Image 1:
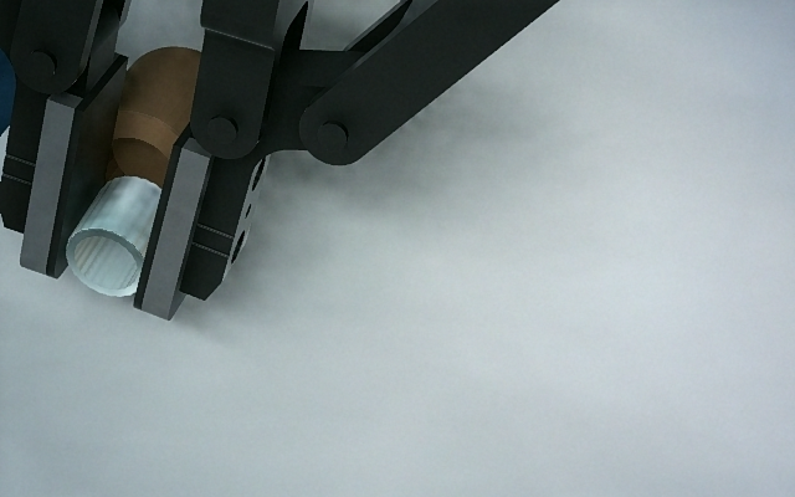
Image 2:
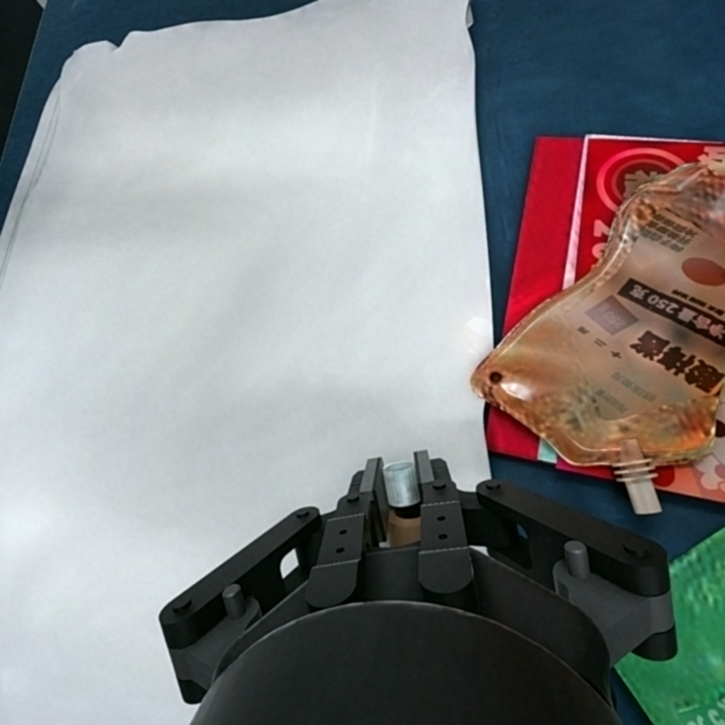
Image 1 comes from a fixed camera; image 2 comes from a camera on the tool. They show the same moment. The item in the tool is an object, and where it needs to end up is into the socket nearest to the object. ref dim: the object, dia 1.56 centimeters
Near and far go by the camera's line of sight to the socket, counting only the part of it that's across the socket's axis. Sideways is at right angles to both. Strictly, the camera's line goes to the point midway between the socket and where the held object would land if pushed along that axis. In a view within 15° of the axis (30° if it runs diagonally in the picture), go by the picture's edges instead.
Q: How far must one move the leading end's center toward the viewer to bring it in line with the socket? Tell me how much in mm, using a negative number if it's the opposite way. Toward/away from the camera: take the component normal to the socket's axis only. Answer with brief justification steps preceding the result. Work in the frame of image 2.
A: Image 2: leading end at (405, 500), socket at (412, 509)
Image 1: leading end at (139, 208), socket at (134, 177)
Let g be the gap along the axis, d the offset away from image 2's camera, and s the offset to the right in image 2
s ≈ -2.3 mm
In image 2 it looks 4.1 mm out along the axis: 0.88 g + 0.47 d = 4.1
In image 1 it looks 4.1 mm out along the axis: 0.59 g + 0.74 d + 0.33 s = 4.1
Solving: g = 2.0 mm, d = 5.0 mm
=> 5.0
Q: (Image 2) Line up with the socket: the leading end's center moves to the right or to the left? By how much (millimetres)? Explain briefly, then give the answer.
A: Leading end at (405, 500), socket at (412, 509)
Gap along the axis ≈ 2.0 mm
Pushed straight in, it lands at (406, 504)
Its miss has a component of 5.1 px to the left
Scale that way ≈ 2.19 px/mm
Offset = 5.1 / 2.19 = 2.3 mm
=> right, 2.3 mm
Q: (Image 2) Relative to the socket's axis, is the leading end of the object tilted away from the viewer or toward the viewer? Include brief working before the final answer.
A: If it were straight, the object would be seen about 63° from end-on
It's seen about 71° from end-on
Its tail end leans 71 - 63 = 8° away from the viewer, so its leading end points toward the viewer
=> toward
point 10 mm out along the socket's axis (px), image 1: (115, 203)
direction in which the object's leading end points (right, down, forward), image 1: [0.28, -0.60, 0.75]
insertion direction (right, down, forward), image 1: [0.25, -0.50, 0.83]
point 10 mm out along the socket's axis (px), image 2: (408, 488)
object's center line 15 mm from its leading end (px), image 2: (399, 468)
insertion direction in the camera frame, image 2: [0.19, 0.97, 0.12]
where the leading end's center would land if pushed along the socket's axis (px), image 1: (143, 203)
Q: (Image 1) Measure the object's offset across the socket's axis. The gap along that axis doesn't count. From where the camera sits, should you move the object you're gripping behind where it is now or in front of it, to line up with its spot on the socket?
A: In front
